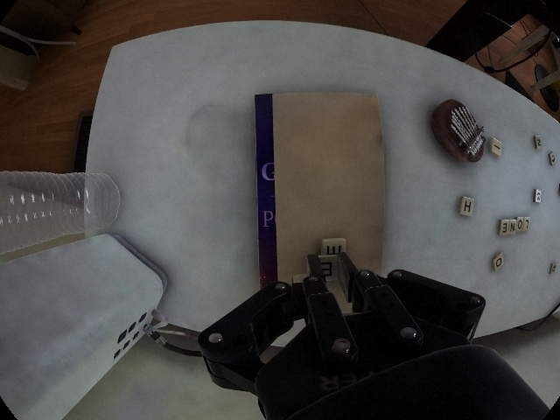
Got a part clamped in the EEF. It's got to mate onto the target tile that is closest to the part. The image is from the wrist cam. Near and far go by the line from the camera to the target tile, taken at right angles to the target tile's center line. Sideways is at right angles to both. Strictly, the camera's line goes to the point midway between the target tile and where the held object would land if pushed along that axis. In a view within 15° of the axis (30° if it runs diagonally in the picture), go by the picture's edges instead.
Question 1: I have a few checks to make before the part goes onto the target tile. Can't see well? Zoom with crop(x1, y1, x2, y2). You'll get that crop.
crop(290, 210, 390, 310)
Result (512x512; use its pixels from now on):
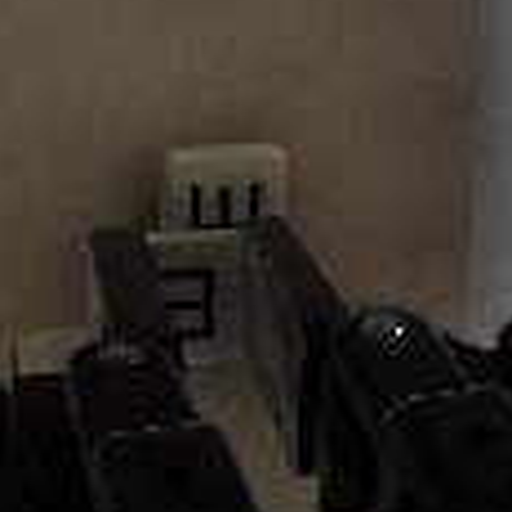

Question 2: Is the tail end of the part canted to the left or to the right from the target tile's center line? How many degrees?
Unclear from this view: probably between 7.0 deg left and 21.0 deg right. A closer look or another angle would help.

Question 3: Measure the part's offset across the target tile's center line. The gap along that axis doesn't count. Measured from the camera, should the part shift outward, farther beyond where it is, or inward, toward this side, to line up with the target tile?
Inward

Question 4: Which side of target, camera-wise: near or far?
Far.

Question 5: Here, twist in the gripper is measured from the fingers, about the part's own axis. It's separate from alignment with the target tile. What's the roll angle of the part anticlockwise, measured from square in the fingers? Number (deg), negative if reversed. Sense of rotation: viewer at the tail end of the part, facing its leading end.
-1.6

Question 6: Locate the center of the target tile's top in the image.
[224, 211]

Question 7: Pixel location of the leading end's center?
[182, 292]

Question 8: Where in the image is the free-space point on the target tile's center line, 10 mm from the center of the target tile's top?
[234, 229]

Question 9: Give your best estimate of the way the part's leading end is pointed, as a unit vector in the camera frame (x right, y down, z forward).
[0.01, -0.08, 1.00]

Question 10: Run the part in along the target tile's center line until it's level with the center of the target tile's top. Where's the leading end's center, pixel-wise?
[175, 272]
